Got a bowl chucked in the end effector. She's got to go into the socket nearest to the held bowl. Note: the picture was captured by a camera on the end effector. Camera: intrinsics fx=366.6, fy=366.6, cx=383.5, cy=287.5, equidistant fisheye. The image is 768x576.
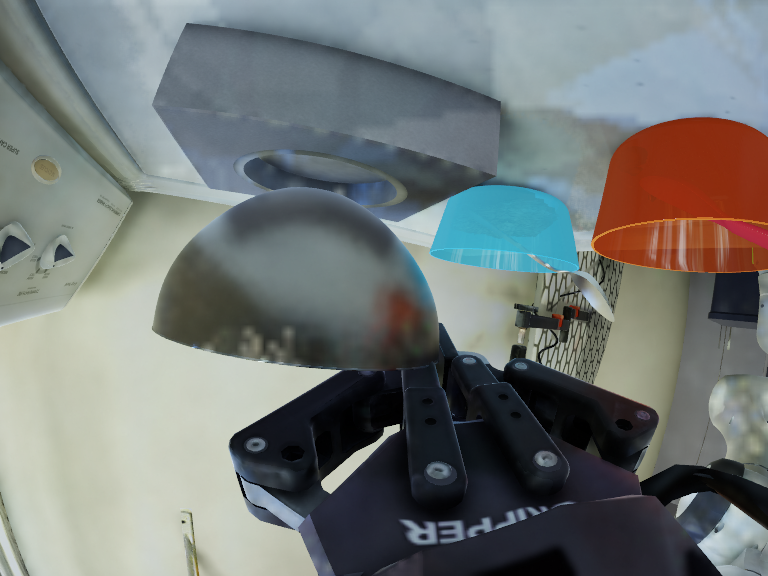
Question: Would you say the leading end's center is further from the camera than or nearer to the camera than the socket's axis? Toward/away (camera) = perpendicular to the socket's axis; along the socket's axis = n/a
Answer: nearer
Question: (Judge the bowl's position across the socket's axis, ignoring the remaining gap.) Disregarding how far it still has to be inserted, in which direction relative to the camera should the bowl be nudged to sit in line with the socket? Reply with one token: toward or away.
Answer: away
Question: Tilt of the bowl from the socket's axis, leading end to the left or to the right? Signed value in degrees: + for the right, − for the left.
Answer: -1
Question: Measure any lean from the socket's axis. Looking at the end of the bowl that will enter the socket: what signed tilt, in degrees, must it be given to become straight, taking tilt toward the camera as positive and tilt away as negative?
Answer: 3°
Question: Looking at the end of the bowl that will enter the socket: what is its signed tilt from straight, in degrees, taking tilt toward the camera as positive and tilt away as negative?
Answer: -3°
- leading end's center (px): [315, 199]
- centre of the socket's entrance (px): [319, 183]
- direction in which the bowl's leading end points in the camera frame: [0.13, -0.99, 0.07]
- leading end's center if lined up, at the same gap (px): [314, 210]
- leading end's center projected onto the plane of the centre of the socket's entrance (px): [321, 169]
